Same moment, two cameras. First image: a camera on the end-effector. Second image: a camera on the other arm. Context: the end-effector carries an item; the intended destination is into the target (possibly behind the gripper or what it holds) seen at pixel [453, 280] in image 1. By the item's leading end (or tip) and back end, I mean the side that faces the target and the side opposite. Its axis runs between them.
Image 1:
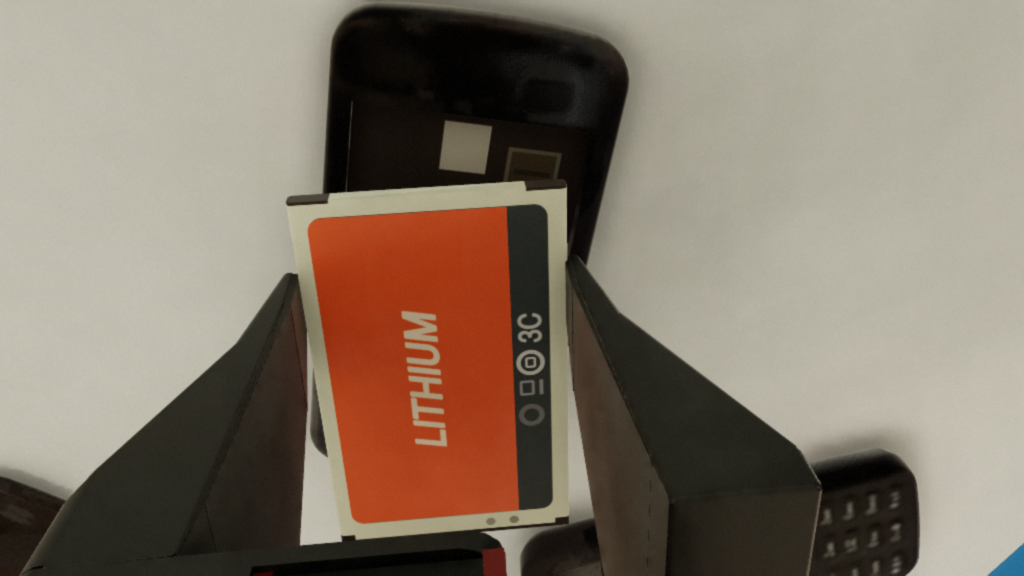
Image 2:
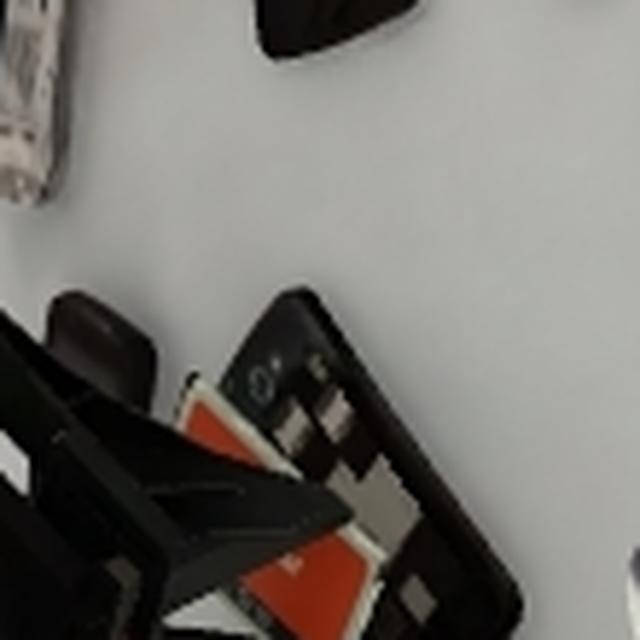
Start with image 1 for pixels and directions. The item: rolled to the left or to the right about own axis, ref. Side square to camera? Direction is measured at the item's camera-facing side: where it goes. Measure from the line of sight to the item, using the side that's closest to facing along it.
Left
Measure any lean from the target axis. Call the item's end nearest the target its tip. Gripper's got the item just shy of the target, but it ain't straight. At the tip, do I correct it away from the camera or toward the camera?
Toward
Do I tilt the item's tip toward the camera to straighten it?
Yes.
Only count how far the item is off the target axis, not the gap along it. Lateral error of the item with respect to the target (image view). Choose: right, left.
Left
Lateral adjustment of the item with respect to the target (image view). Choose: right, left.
Right
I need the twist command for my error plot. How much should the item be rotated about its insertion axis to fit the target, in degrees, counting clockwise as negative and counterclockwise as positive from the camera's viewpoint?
-10.8°
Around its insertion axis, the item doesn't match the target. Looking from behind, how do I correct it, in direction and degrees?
Clockwise by 10.8°
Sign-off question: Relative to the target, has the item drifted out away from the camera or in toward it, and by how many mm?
Out away from the camera, 3.2 mm
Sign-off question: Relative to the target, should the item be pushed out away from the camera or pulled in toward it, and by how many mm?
In toward the camera, 3.2 mm
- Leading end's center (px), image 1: (443, 372)
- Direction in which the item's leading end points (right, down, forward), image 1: [-0.09, -0.45, 0.89]
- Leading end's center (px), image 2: (263, 536)
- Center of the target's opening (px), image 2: (344, 518)
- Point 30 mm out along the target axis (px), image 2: (277, 547)
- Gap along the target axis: 34.4 mm
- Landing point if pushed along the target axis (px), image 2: (340, 503)
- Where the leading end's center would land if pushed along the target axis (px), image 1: (442, 292)
